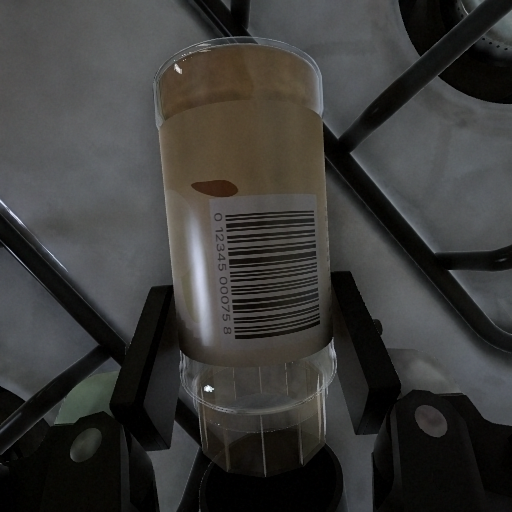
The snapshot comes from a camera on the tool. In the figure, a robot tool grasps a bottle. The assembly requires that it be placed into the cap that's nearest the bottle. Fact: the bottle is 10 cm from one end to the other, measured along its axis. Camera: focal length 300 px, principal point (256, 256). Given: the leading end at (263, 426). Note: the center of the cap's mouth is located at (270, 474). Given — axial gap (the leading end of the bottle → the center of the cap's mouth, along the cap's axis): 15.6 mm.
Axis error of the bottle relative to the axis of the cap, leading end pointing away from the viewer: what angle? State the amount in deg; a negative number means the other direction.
1
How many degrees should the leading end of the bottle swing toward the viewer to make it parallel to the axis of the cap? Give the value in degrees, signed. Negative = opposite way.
1
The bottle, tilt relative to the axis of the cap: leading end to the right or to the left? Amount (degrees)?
5 degrees left
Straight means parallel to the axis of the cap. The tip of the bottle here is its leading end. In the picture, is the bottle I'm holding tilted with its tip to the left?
Yes
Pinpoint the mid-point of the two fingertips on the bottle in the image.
(253, 295)
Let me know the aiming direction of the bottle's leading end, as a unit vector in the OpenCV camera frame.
[0.07, 0.99, 0.09]
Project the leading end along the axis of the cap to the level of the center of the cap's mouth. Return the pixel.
(271, 473)
